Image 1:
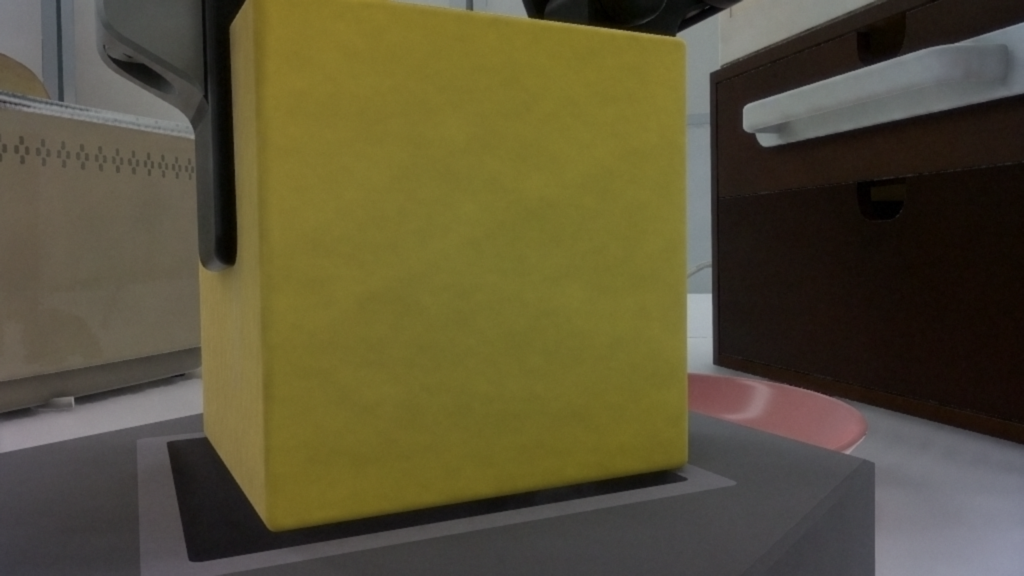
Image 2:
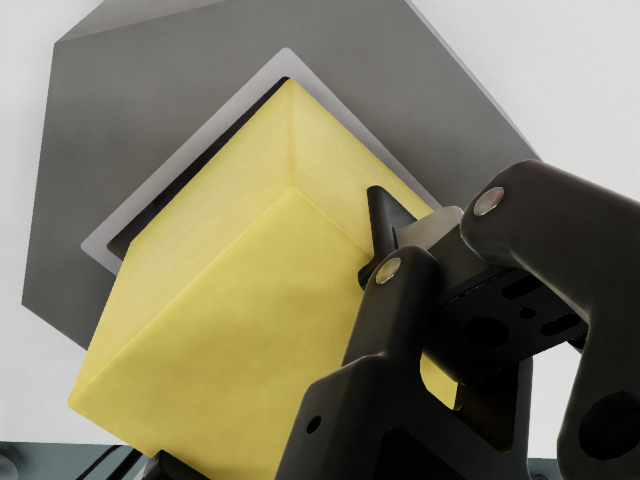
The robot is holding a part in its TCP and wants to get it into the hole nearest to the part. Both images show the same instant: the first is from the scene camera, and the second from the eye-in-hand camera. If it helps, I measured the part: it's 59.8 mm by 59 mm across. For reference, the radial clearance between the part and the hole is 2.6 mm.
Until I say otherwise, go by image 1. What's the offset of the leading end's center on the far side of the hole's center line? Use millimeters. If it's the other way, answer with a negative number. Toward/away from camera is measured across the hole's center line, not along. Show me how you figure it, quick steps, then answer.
Image 1: leading end at [423, 450], hole at [397, 458]
Image 2: leading end at [294, 237], hole at [282, 247]
Let g be the gap along the axis, d the offset away from image 1's camera, and s the offset to the right in image 1
s ≈ 4.2 mm
In image 1 it looks 1.0 mm out along the axis: 0.97 g + 0.24 d = 1.0
In image 2 it looks -2.8 mm out along the axis: 0.5 g - 0.76 d - 0.42 s = -2.8
Solving: g = 0.6 mm, d = 1.8 mm
Answer: 1.8
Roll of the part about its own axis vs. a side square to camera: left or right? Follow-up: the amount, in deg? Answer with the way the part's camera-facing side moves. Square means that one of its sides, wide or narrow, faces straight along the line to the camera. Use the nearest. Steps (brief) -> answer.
Across its leading end, its midline runs from [228, 475] to [583, 430]
Square to the camera, that would run from [231, 458] to [607, 443]
So it's rolled about 21° right
Answer: 21° right
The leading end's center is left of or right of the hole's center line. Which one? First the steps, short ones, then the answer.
Leading end at [423, 450], hole at [397, 458]
Gap along the axis ≈ 0.6 mm
Pushed straight in, it lands at [424, 454]
Its miss has a component of 26.6 px right
Scale that way ≈ 6.36 px/mm
Offset = 26.6 / 6.36 = 4.2 mm
Answer: right
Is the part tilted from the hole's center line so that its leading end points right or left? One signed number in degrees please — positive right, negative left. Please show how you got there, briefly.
Leading end at [423, 450]
50 mm back along its center line: [418, 135]
If it were straight, that would be at [414, 135]
The difference has a component of 3.6 px right
At about 6.4 px/mm, that's 3.6 / 6.4 = 0.6 mm
Its rear end leans asin(0.6 / 50) = 1° that way, so its leading end points left
Answer: -1
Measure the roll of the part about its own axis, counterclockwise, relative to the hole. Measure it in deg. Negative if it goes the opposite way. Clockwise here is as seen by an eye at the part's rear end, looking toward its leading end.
2
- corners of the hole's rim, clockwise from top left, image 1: [166, 441], [503, 404], [692, 480], [189, 564]
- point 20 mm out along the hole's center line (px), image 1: [393, 331]
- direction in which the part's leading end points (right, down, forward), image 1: [0.01, 1.00, 0.04]
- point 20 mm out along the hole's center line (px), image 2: [281, 290]
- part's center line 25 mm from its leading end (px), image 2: [295, 289]
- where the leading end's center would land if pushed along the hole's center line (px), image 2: [294, 236]
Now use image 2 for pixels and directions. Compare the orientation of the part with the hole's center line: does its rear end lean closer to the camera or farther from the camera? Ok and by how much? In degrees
1° closer
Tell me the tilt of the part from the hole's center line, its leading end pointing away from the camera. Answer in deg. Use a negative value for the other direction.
1
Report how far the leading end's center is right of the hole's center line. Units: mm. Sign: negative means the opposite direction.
2.9
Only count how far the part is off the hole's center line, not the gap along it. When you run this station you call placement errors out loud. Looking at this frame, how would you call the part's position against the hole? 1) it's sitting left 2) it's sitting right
2
